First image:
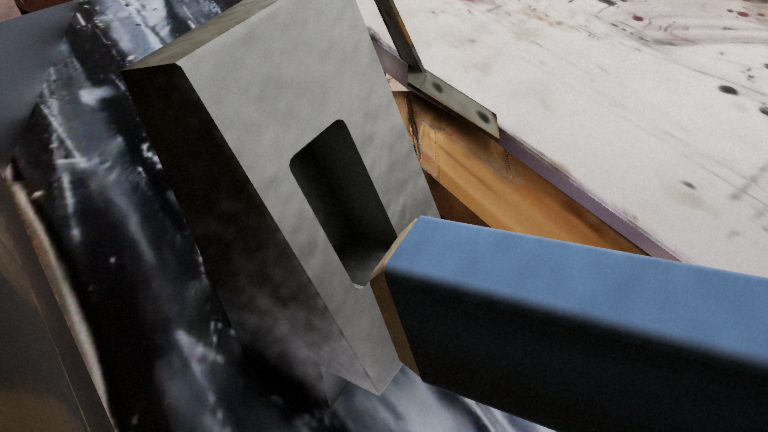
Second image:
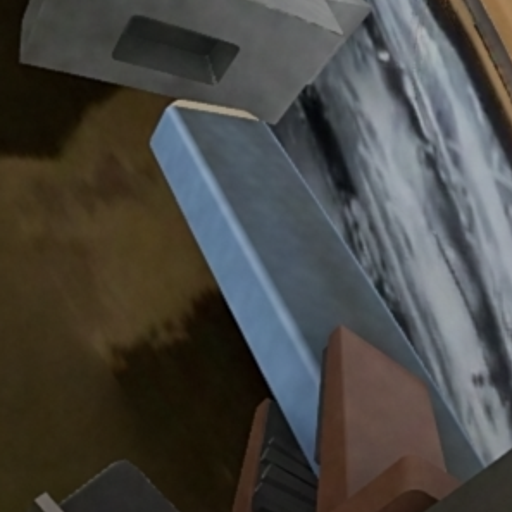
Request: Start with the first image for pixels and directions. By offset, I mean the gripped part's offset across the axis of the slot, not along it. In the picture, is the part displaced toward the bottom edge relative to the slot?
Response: Yes
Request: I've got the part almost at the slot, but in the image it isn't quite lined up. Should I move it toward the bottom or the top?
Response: top
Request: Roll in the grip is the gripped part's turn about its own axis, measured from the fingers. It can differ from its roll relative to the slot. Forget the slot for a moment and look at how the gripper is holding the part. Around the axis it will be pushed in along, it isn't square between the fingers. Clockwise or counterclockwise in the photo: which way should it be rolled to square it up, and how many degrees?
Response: clockwise, 9.4 degrees
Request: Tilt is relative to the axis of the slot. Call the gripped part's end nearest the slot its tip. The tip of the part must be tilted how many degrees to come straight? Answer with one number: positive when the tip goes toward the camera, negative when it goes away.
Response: -10.9°
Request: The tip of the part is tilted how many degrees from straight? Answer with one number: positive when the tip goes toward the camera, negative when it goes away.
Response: +10.9°
